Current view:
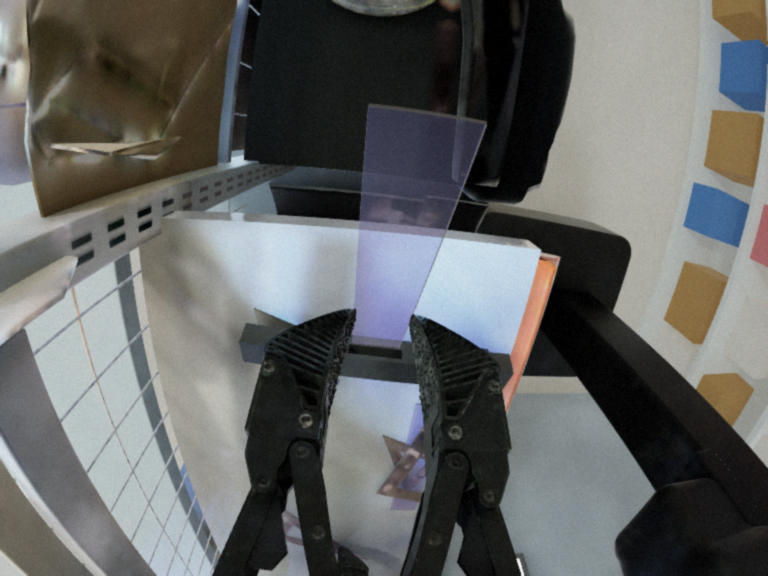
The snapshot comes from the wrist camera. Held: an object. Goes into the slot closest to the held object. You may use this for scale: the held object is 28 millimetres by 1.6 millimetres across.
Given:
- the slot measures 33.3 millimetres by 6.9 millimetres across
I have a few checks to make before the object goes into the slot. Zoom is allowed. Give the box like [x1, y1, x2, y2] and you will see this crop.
[250, 160, 500, 410]
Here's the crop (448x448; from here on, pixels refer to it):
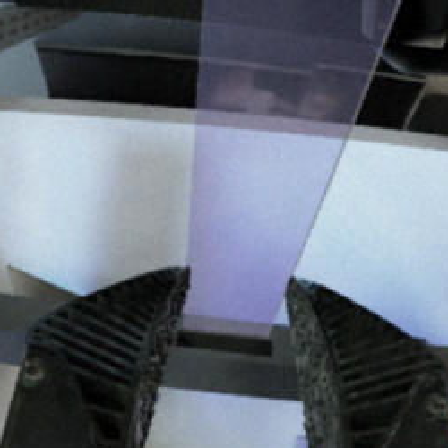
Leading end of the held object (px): (225, 332)
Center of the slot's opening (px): (224, 343)
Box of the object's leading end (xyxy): [183, 325, 267, 338]
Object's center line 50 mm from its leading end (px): (239, 270)
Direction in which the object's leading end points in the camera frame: [-0.10, 0.47, 0.88]
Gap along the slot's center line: 8.1 mm
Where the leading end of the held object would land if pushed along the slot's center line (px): (222, 346)
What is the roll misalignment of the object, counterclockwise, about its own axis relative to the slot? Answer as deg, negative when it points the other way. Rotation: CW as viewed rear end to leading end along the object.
+0.3
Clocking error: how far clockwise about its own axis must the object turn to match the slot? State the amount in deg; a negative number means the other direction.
+0.3
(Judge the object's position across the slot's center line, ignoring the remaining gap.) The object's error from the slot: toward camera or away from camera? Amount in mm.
Toward camera, 1.6 mm.
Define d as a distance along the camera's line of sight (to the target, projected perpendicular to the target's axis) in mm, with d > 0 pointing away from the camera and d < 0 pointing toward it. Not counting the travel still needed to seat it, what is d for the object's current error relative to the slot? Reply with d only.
-1.6
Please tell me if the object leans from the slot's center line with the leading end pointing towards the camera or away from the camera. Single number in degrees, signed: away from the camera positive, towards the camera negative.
+19.1
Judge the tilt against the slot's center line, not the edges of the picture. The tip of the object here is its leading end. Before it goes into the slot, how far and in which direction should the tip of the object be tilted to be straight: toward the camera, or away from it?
19.1° toward the camera
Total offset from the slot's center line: 1.7 mm
